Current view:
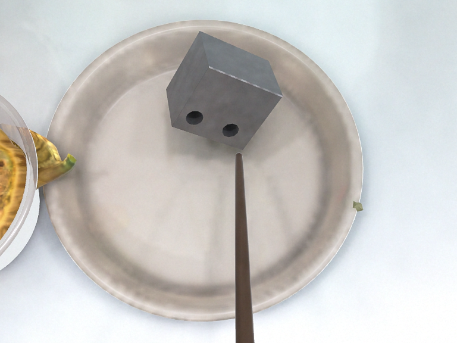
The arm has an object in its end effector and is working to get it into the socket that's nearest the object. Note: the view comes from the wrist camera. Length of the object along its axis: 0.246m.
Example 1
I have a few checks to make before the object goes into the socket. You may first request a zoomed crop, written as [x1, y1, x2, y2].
[180, 100, 300, 220]
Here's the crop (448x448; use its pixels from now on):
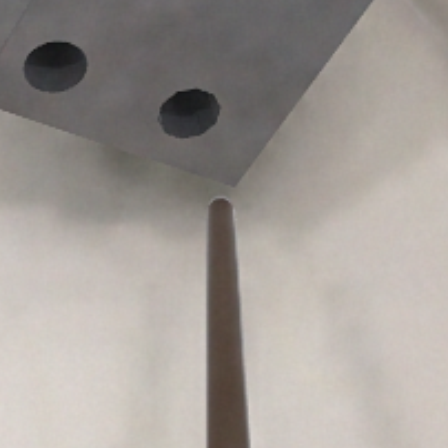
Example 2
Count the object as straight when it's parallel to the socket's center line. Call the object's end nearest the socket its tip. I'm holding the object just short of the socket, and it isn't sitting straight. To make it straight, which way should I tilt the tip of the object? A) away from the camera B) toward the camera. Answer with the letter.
B
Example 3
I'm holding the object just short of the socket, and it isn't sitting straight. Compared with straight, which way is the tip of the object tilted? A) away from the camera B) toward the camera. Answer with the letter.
A
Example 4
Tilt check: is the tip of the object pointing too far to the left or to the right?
right
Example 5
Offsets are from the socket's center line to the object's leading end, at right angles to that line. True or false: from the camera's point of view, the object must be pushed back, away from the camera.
True
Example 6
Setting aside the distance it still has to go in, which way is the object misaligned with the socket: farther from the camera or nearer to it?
Nearer
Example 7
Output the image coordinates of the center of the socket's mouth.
(189, 113)
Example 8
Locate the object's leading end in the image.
(220, 204)
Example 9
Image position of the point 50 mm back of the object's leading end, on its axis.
(227, 425)
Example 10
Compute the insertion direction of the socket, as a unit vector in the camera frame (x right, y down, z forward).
[-0.17, -0.69, 0.70]
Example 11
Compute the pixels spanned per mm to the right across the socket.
6.6
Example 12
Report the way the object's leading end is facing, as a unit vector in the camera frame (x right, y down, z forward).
[0.00, -0.56, 0.83]
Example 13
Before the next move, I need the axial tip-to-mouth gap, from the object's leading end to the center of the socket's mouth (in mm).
22.3 mm
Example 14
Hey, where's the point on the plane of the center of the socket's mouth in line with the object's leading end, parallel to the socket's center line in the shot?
(193, 104)
